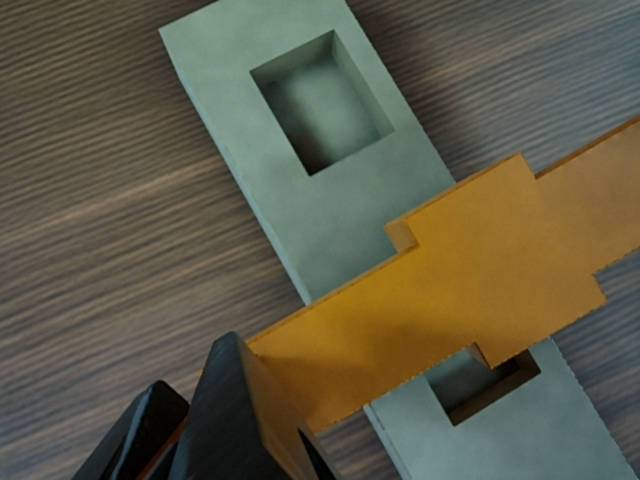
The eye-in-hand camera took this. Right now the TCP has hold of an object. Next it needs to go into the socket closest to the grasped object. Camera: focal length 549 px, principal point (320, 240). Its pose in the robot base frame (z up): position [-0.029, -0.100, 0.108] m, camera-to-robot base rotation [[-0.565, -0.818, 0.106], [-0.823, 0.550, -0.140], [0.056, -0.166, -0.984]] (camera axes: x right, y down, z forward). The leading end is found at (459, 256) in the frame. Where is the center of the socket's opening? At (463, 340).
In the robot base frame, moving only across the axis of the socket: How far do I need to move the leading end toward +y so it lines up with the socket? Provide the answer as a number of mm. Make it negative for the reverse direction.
9
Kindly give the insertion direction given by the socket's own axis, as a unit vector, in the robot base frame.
[0.00, 0.00, -1.00]
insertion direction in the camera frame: [-0.06, 0.17, 0.98]
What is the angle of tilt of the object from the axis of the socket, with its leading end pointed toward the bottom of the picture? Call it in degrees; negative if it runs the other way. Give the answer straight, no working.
-8
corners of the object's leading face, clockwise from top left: (382, 226), (470, 175), (535, 287), (447, 338)
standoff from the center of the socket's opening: 5 mm
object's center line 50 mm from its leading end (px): (557, 263)
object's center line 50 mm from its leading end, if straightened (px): (579, 203)
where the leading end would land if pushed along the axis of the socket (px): (452, 260)
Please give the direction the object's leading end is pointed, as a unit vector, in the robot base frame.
[0.09, -0.14, -0.99]
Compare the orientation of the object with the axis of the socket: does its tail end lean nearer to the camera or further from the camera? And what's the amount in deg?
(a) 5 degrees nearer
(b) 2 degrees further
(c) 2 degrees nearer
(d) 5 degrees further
a
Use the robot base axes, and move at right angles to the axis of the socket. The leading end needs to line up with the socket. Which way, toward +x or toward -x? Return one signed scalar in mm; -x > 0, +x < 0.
16
